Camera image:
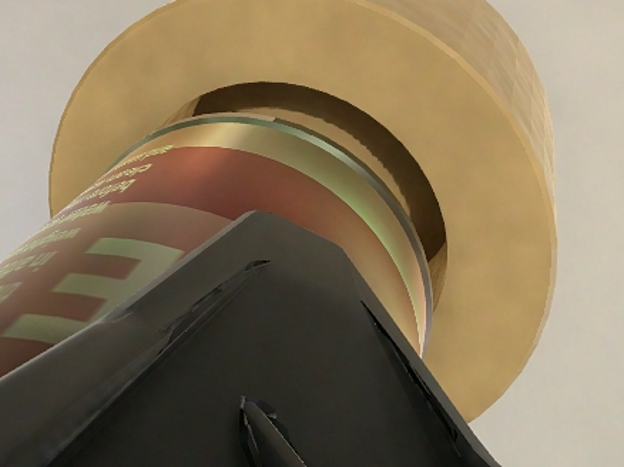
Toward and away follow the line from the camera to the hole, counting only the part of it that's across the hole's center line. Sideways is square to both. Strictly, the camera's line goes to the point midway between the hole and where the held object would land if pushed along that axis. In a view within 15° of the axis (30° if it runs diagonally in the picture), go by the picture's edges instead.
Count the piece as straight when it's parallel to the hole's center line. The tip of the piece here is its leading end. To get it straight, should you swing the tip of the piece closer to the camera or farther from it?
closer
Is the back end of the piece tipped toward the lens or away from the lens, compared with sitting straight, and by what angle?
Toward the lens, 3.9°
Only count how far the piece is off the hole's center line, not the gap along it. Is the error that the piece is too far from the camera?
No
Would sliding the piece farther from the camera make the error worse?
No
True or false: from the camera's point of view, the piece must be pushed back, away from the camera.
True
